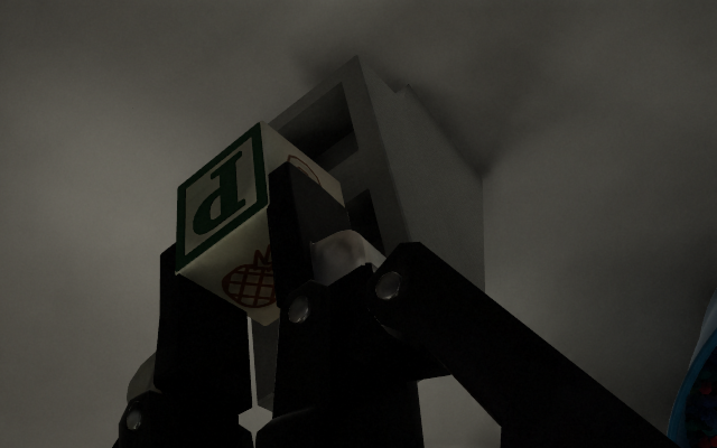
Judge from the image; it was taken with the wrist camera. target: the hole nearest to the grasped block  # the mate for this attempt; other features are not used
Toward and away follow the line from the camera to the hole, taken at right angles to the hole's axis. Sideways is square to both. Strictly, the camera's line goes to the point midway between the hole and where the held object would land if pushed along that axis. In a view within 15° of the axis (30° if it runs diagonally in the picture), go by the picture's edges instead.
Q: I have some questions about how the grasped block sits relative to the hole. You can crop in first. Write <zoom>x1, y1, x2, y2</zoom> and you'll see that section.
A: <zoom>160, 138, 470, 448</zoom>
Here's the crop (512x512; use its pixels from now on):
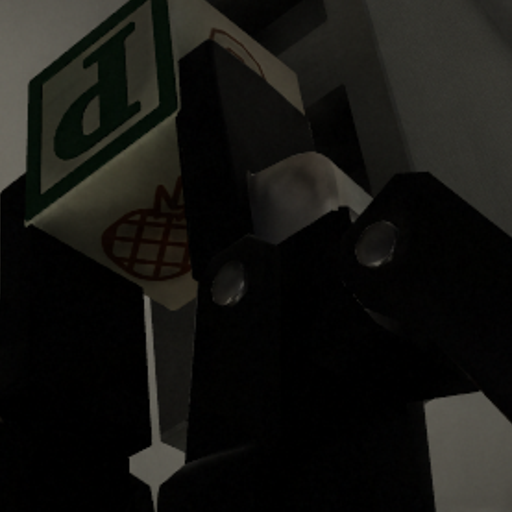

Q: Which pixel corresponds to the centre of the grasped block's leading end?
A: (239, 191)

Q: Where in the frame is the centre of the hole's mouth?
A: (277, 214)

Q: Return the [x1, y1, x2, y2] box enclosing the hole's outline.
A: [188, 82, 384, 354]

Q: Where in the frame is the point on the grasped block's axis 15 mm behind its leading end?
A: (169, 144)

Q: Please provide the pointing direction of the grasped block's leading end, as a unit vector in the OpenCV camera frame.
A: [0.62, 0.48, 0.62]

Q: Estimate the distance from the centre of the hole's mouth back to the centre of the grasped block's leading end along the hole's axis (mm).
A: 6.1

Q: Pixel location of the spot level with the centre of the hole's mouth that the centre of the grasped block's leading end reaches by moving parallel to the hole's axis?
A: (264, 209)

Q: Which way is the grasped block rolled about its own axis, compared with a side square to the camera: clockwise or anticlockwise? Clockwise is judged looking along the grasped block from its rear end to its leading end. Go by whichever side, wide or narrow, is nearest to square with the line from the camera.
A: Clockwise

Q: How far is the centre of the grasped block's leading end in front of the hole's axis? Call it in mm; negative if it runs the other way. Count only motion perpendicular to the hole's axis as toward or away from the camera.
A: -3.3

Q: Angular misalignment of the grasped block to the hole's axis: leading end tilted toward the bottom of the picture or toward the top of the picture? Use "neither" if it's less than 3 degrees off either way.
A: neither

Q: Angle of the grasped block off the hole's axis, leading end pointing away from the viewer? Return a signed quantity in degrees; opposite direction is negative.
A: -1

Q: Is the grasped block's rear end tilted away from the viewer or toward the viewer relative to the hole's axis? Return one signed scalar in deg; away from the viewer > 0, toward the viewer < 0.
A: 1
